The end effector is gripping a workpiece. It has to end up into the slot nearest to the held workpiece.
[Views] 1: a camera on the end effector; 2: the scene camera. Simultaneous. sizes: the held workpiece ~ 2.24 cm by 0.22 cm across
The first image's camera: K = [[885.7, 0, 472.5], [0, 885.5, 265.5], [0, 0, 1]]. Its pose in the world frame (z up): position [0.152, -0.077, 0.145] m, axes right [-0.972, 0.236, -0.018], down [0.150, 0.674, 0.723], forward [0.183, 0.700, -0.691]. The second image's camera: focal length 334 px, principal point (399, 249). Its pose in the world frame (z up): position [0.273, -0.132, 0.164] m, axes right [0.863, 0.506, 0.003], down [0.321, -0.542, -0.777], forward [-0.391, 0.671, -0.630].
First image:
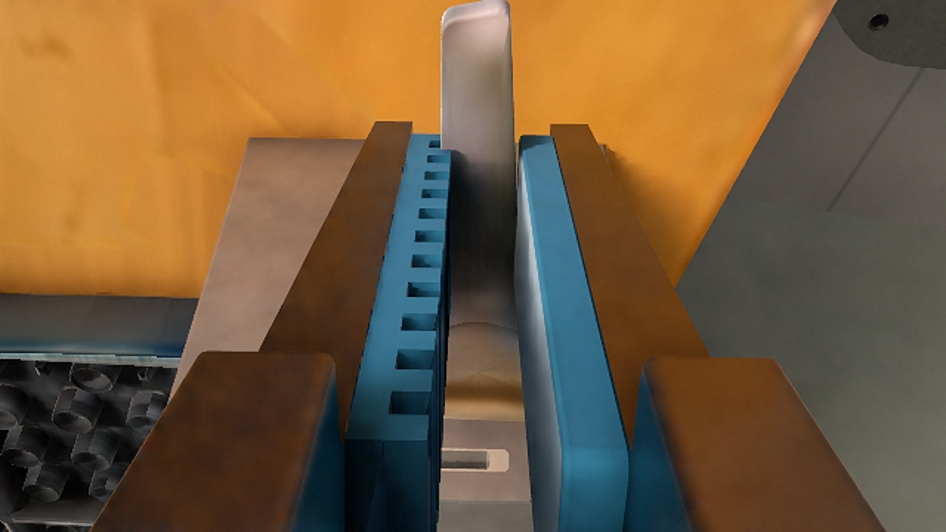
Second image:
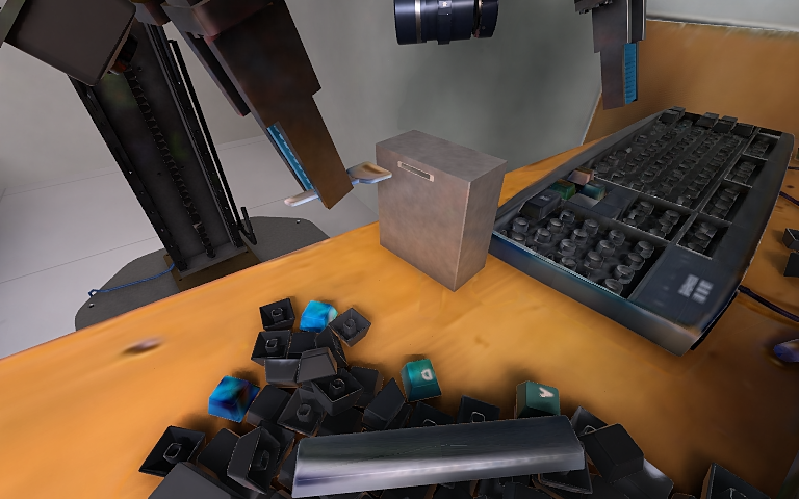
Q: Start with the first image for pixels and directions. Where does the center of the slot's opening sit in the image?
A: (410, 458)
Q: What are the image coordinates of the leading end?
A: (481, 416)
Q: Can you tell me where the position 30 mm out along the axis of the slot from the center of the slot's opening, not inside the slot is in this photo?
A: (401, 328)
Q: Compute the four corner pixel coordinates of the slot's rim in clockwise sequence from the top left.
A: (333, 448), (489, 451), (489, 469), (330, 466)
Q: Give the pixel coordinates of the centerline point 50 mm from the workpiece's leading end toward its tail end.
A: (484, 105)
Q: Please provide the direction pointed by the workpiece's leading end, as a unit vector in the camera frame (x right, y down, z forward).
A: [0.00, 0.66, 0.75]
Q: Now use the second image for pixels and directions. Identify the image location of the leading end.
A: (380, 167)
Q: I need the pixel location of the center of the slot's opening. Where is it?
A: (415, 170)
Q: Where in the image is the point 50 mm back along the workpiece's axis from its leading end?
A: (304, 196)
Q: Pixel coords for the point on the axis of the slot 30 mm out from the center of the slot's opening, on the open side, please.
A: (377, 188)
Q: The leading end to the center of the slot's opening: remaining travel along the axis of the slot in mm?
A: 18.6 mm
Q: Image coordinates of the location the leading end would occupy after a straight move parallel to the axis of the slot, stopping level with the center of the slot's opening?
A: (403, 158)
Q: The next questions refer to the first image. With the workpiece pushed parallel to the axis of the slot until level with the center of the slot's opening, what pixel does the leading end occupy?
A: (478, 489)
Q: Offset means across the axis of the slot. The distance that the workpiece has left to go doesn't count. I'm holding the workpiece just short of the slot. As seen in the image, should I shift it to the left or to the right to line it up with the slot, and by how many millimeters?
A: To the left, 9.7 mm
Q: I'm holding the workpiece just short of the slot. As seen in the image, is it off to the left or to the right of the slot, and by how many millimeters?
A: To the right, 9.7 mm
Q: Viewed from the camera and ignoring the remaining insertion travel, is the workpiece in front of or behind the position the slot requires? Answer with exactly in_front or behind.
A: in_front
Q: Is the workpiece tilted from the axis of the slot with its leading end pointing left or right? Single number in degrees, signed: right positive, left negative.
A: +1
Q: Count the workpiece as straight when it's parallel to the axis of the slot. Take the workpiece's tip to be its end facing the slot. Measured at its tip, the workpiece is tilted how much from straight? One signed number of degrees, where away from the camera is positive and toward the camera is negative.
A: +2°
